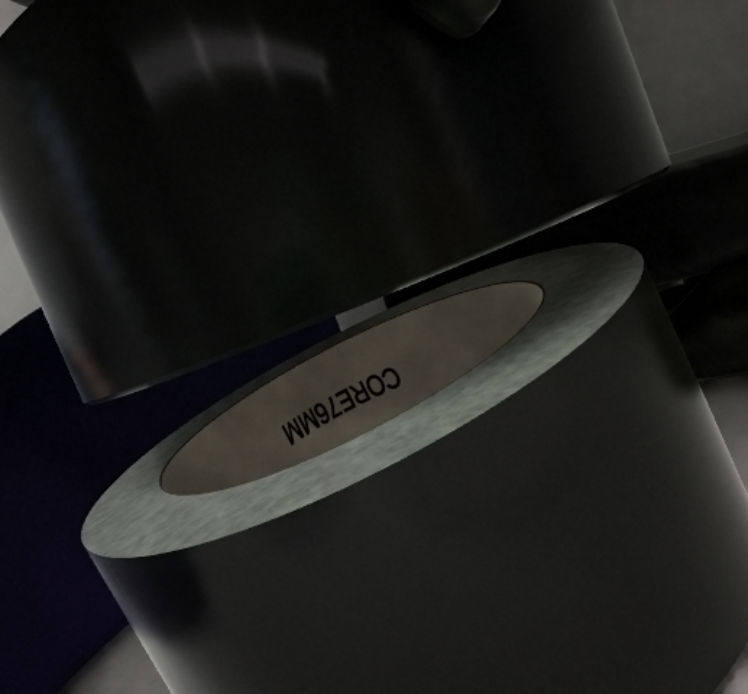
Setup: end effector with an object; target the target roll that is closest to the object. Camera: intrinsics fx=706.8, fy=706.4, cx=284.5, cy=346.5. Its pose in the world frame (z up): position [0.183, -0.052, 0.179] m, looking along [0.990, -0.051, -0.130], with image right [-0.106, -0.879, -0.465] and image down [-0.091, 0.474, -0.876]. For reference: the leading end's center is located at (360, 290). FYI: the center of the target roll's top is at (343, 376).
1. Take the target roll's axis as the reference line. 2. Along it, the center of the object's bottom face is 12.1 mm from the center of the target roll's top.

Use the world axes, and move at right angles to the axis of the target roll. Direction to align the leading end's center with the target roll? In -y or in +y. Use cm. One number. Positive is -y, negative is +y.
-1.17
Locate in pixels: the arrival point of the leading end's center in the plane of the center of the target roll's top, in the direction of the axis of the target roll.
(388, 344)
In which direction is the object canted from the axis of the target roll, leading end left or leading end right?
left
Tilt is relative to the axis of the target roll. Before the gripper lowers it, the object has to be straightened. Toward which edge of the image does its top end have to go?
Left
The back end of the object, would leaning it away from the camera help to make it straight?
No
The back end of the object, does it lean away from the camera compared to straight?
Yes
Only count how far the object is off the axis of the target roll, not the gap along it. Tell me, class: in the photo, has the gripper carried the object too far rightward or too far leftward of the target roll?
It has carried it too far rightward.
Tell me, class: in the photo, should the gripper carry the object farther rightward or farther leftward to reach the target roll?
It should carry it farther leftward.
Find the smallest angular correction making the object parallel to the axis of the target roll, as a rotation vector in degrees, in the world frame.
[-6, -4, 0]
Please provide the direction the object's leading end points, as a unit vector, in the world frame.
[-0.06, 0.10, -0.99]
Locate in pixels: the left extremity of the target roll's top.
(93, 503)
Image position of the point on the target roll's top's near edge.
(371, 474)
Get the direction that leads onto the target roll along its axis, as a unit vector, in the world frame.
[0.00, 0.00, -1.00]
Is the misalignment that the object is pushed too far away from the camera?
Yes
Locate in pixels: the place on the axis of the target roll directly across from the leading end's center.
(313, 320)
